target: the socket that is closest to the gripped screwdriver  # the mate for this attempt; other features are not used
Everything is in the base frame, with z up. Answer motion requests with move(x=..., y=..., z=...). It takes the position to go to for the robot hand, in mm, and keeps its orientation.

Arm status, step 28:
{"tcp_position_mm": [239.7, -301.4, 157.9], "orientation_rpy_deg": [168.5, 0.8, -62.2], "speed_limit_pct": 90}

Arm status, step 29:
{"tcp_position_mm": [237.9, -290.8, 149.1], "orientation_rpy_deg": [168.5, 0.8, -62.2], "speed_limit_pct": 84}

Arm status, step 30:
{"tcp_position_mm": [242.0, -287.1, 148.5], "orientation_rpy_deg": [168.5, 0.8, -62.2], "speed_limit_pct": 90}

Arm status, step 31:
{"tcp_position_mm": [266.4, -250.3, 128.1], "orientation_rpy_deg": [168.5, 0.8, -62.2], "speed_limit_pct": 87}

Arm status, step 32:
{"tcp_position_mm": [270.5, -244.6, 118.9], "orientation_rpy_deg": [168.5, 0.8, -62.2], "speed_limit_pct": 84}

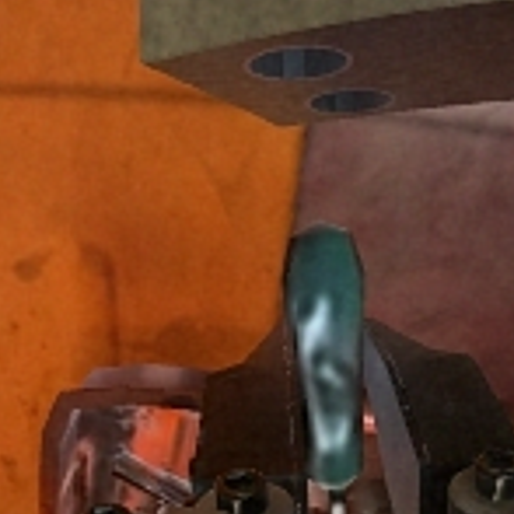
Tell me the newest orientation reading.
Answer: [168.5, 0.8, -62.2]

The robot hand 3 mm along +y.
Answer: move(x=270.5, y=-241.6, z=118.9)
